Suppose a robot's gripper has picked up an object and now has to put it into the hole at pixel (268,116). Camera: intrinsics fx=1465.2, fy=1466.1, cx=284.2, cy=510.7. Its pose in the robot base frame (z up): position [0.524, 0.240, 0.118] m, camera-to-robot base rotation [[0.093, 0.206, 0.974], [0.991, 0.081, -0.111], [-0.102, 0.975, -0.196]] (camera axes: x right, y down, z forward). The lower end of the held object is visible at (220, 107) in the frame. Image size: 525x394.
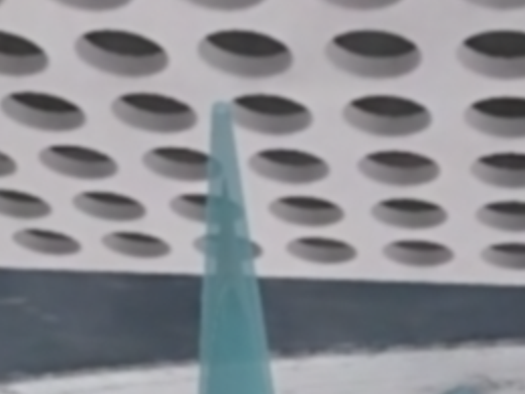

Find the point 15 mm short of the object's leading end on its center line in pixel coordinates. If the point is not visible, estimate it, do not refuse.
(228, 249)

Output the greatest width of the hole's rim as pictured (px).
87

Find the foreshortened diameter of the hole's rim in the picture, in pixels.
40

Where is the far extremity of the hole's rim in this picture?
(266, 135)

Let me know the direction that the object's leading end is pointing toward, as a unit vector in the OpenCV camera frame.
[-0.06, -0.89, 0.45]

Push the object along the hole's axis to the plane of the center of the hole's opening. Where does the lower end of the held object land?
(222, 87)

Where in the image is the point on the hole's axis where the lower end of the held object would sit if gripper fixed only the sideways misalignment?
(266, 135)

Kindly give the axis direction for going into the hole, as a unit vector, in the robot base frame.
[0.00, 0.00, -1.00]

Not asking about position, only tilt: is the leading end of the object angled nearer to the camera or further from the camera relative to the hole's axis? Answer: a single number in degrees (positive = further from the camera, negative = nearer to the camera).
16.5

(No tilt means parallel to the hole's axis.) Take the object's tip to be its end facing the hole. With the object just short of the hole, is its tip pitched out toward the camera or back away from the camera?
Back away from the camera

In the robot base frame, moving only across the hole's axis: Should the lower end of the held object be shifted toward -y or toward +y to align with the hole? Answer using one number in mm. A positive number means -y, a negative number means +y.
-3.5

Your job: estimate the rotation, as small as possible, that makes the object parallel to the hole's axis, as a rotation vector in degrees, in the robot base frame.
[11, 15, 0]

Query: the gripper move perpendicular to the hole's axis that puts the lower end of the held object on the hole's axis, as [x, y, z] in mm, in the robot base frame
[4.9, 3.5, 0.0]

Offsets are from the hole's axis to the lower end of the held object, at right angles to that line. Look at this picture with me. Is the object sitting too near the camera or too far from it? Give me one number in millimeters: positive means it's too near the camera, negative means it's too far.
+4.3 mm

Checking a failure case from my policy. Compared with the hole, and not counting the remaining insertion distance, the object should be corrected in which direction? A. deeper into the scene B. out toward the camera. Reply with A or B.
A

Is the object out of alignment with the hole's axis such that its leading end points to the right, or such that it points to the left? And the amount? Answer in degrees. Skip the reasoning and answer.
7.9° left

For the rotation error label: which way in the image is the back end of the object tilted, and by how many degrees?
Right, 7.9°

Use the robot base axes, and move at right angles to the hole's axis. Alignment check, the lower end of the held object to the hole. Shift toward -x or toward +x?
+x
